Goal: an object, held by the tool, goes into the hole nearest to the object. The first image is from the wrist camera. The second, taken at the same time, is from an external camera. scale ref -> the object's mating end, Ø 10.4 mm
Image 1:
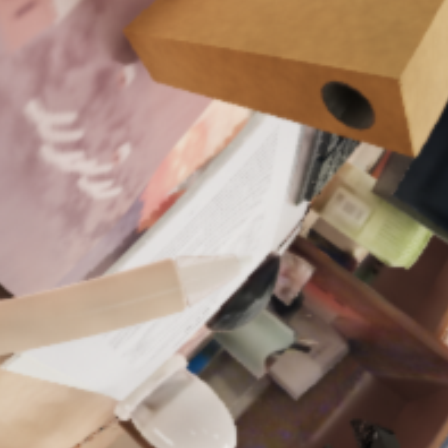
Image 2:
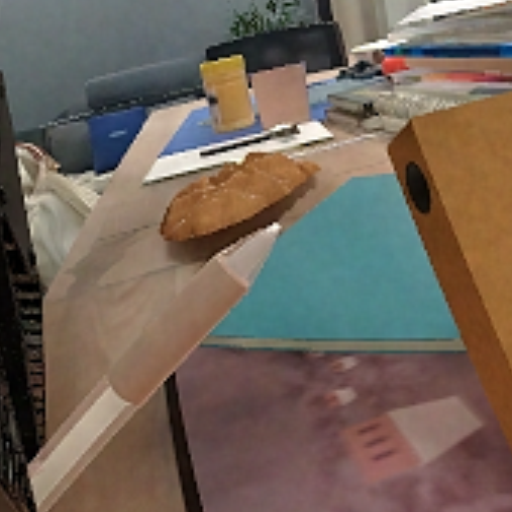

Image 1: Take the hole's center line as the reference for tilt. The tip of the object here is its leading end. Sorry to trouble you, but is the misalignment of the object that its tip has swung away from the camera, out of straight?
No

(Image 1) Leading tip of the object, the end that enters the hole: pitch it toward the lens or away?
Away

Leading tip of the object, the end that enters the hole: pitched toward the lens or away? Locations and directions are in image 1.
Toward the lens

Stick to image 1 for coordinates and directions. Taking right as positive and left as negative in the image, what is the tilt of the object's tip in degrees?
30°

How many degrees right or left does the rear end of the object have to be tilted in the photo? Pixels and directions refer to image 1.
30° right.

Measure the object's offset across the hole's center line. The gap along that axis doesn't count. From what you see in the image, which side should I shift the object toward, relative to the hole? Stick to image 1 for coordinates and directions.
The left

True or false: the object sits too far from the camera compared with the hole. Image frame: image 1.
True
